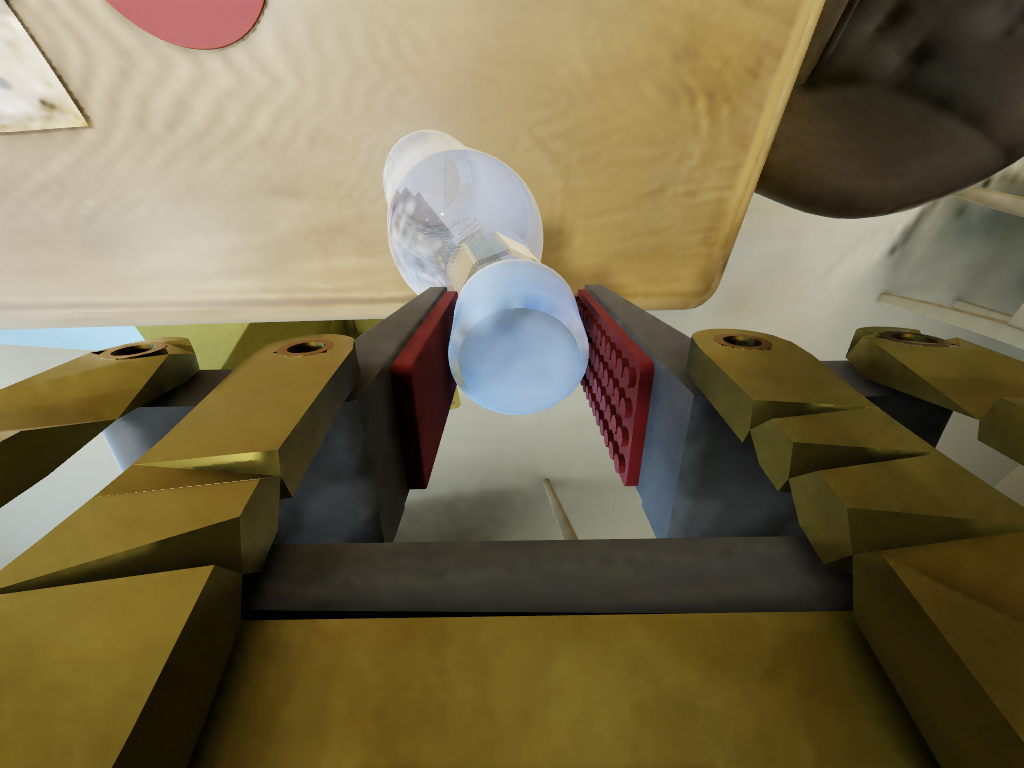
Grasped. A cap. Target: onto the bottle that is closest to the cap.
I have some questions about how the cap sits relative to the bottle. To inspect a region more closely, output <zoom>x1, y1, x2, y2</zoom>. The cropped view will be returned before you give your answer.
<zoom>430, 210, 610, 390</zoom>
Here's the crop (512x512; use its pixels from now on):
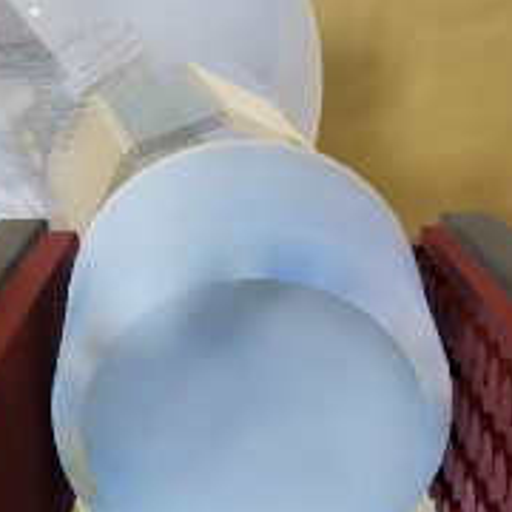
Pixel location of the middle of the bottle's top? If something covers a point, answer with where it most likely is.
(216, 246)
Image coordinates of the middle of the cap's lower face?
(244, 307)
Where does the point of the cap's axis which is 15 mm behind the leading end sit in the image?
(250, 388)
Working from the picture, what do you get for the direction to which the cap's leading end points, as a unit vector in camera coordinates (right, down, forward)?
[-0.02, -0.58, 0.81]
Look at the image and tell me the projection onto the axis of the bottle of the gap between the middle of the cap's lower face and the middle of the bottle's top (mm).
10.2
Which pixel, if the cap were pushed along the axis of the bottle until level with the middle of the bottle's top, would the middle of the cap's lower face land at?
(217, 263)
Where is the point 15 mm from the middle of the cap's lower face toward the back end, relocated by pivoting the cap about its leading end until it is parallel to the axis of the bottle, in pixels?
(291, 384)
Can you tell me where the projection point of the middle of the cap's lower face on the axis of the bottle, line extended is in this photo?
(243, 289)
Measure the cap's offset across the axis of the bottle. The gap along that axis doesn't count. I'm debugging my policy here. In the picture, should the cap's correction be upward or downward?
Upward
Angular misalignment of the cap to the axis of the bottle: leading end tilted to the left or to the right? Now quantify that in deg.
13.3° right
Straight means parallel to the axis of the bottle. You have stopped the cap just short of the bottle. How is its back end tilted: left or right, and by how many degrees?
Left, 13.3°
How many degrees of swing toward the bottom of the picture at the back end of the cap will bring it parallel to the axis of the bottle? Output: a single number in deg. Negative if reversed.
-0.6
